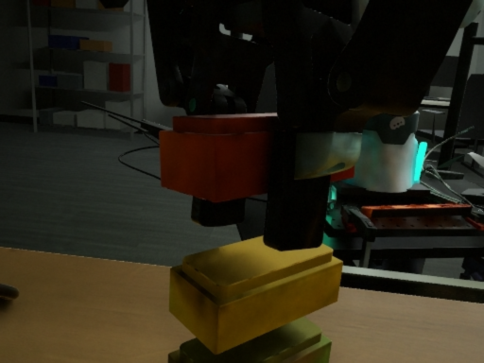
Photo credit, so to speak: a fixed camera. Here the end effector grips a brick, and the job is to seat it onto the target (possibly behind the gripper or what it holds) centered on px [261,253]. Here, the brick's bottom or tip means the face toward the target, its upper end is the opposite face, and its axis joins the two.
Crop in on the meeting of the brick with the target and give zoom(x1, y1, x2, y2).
zoom(140, 73, 430, 363)
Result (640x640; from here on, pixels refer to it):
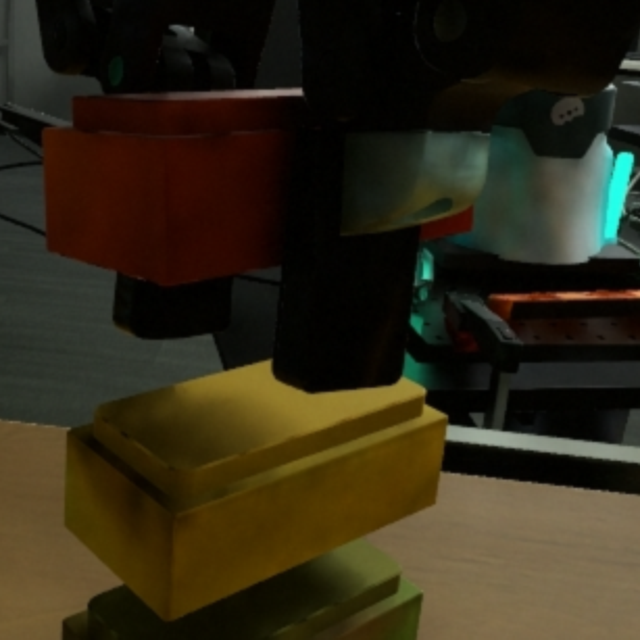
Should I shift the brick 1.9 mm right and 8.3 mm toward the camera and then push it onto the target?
No. That move goes the wrong way. Tilt the brick's upper end 5 degrees right and 6 degrees toward the camera, pivoting on its bottom. Shift the brick 1.9 mm right and 8.3 mm away from the camera. Then slide it straight on.
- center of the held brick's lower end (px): (269, 241)
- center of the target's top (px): (268, 397)
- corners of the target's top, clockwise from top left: (84, 406), (332, 341), (435, 390), (178, 476)
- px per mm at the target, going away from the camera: 2.4
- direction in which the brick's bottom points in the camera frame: [0.01, 0.98, 0.18]
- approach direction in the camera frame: [-0.07, 0.96, 0.28]
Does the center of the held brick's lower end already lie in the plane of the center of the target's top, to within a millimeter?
no
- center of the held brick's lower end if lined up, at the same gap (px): (282, 228)
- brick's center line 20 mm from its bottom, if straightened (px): (279, 118)
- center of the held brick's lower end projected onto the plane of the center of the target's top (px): (255, 417)
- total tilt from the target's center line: 7 degrees
